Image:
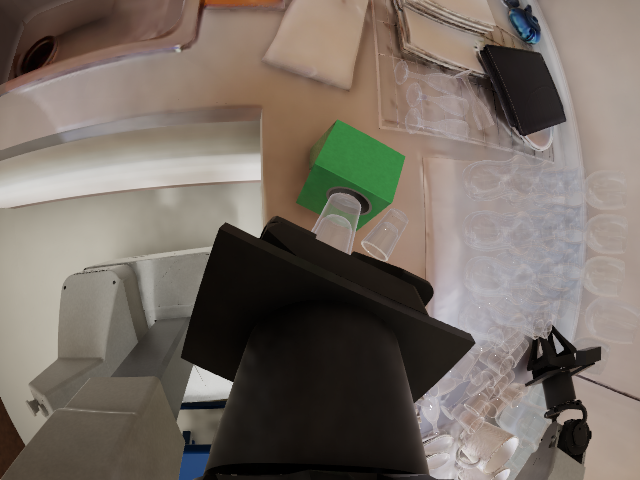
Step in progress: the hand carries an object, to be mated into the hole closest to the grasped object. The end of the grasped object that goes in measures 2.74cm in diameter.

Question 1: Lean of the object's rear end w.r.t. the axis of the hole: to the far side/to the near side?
near side
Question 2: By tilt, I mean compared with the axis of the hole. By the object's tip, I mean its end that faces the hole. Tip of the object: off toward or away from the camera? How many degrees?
Away, 4°
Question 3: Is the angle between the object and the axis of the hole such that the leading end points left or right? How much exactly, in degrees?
left, 1°
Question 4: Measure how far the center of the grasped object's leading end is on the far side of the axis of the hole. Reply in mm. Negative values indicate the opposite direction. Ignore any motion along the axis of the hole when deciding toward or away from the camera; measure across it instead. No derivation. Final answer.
-0.5
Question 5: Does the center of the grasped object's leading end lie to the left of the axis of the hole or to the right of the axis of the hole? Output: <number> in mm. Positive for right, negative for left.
-2.0
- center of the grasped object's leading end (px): (345, 202)
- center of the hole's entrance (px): (348, 201)
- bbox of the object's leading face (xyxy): [329, 191, 361, 212]
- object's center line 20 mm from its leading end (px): (337, 225)
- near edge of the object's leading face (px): (349, 193)
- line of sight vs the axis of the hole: 59°
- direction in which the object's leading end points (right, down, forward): [0.34, -0.84, 0.43]
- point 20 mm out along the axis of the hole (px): (339, 224)
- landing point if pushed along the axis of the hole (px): (346, 200)
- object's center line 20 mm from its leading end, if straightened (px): (336, 225)
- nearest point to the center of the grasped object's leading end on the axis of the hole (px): (347, 204)
